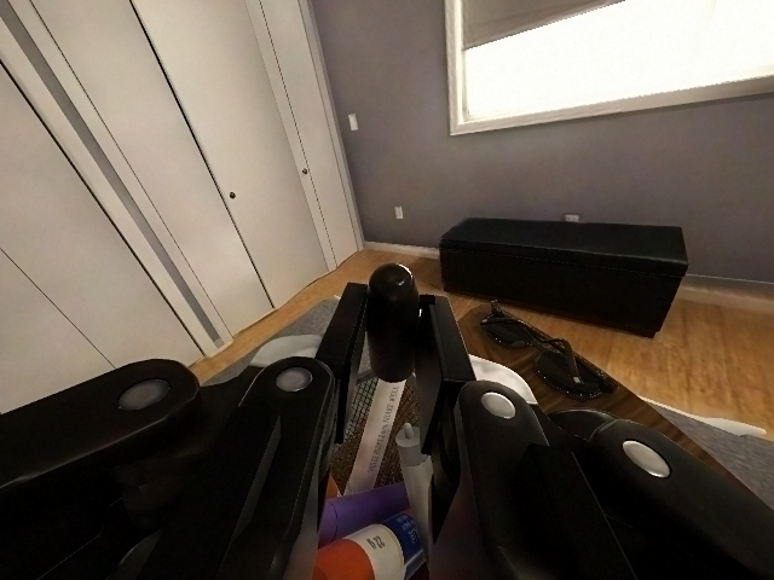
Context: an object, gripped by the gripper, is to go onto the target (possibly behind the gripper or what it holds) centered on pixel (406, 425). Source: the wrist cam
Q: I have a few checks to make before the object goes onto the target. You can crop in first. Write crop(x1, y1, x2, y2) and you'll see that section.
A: crop(300, 250, 520, 470)
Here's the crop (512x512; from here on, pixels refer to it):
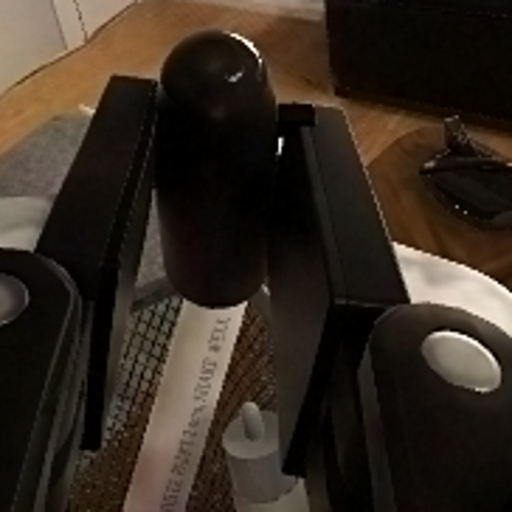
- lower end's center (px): [216, 256]
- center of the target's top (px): [248, 407]
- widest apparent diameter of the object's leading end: 108 px
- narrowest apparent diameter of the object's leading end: 101 px
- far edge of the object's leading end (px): [205, 208]
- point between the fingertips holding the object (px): [217, 160]
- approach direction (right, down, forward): [0.21, 0.84, 0.49]
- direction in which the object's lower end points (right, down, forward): [0.02, 0.61, 0.79]
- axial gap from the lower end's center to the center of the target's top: 4.55 cm
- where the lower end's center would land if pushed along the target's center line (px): [261, 415]
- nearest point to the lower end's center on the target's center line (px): [201, 249]
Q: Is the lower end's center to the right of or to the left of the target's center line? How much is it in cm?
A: right, 0.22 cm
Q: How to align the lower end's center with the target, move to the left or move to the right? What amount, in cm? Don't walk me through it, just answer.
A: left, 0.22 cm
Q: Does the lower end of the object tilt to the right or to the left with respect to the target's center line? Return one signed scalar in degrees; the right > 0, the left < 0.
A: -6
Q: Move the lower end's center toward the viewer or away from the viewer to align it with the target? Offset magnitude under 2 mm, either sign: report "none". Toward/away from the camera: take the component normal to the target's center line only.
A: away
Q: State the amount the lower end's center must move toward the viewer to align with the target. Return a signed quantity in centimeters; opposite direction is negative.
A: -0.26
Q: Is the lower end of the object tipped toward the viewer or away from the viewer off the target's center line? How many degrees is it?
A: away, 24°
